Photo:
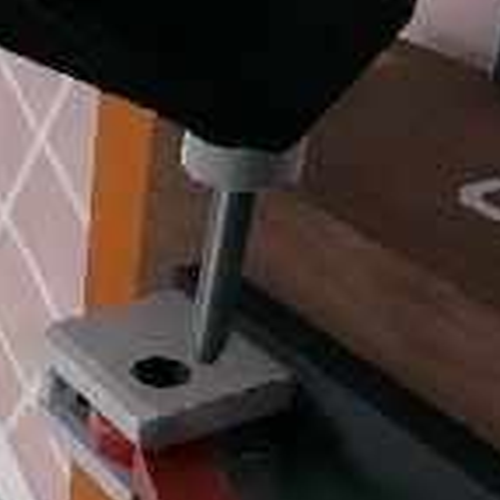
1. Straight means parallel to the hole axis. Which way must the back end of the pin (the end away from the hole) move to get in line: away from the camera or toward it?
Toward it
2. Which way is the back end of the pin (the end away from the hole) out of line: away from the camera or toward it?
Away from the camera
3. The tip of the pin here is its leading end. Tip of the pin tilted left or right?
Left
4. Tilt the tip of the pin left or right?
Right
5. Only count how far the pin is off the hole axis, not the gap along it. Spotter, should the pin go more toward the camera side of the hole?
No
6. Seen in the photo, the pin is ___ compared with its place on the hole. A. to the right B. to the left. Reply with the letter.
A
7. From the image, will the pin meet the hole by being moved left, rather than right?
Yes
